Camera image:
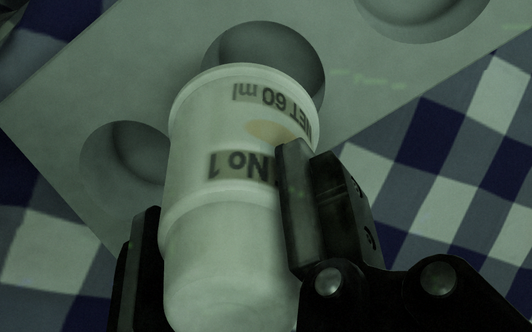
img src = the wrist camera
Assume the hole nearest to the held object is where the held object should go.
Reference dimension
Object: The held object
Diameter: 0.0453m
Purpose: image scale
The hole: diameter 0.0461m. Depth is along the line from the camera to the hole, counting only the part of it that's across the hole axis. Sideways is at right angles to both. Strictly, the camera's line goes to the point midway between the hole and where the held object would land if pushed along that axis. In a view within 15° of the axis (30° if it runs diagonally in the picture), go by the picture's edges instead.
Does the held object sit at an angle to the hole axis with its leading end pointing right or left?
left
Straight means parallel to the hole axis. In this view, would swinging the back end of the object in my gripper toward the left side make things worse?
No
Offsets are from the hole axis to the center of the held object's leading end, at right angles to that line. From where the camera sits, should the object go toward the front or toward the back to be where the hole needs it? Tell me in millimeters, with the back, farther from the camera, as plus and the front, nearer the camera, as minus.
-3 mm
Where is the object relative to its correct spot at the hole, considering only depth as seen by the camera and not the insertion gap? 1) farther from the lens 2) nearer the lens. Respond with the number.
1
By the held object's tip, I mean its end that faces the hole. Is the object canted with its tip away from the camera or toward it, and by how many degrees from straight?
Tip toward the camera, 10°
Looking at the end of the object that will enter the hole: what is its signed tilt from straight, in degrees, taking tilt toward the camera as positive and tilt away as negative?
10°
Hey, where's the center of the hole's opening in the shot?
(260, 85)
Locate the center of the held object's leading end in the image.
(243, 127)
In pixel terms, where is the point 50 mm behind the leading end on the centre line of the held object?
(234, 248)
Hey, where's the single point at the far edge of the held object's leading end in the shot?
(215, 179)
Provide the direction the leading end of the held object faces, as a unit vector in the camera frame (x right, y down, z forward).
[0.06, -0.61, 0.79]
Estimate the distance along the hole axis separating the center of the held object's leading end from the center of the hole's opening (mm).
38 mm
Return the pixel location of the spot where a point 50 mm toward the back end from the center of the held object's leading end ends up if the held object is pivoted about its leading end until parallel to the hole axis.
(207, 203)
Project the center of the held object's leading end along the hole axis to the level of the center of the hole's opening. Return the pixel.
(260, 92)
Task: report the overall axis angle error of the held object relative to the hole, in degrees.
16°
